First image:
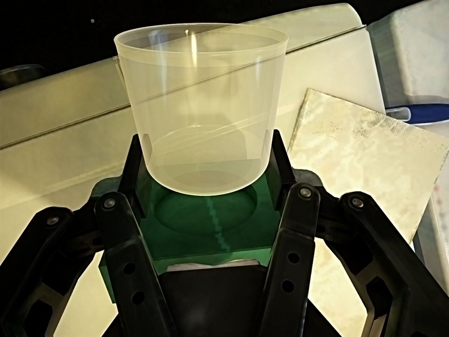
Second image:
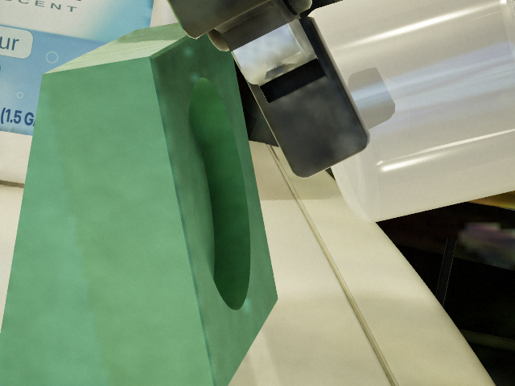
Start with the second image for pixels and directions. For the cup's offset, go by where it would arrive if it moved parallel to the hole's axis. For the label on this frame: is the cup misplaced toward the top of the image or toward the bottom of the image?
Top
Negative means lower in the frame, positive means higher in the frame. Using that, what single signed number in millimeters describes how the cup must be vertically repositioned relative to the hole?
-16.2 mm
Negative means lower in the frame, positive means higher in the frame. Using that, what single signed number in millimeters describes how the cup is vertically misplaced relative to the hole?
+16.2 mm
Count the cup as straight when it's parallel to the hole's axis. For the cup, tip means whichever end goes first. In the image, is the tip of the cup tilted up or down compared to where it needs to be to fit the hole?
down
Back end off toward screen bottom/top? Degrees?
Toward screen top, 6°
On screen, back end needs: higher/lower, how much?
Lower, 6°
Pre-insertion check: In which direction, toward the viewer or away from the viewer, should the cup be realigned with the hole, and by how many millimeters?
Away from the viewer, 5.3 mm
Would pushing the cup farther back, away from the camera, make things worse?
No
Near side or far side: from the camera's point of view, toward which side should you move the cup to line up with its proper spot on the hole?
Far side
